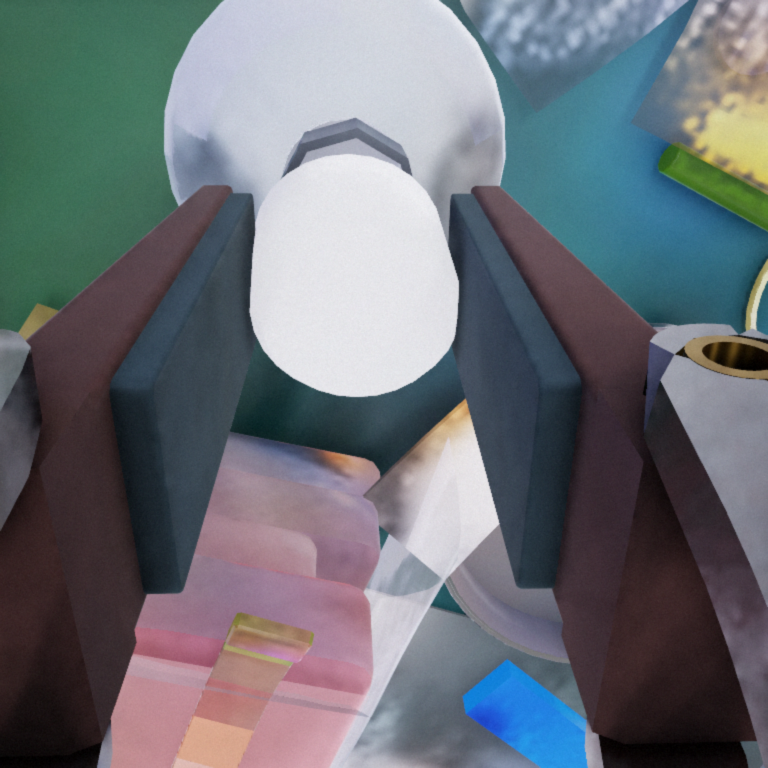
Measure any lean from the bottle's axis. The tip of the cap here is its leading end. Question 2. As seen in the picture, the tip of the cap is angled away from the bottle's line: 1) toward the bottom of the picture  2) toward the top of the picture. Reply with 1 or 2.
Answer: 2
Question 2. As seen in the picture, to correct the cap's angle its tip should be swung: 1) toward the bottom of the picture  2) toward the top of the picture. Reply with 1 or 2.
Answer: 1
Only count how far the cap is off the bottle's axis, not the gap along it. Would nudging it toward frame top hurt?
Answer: No
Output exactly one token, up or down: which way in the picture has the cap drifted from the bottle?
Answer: down
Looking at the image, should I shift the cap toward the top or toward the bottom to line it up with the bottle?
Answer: Shift it toward the top of the image.
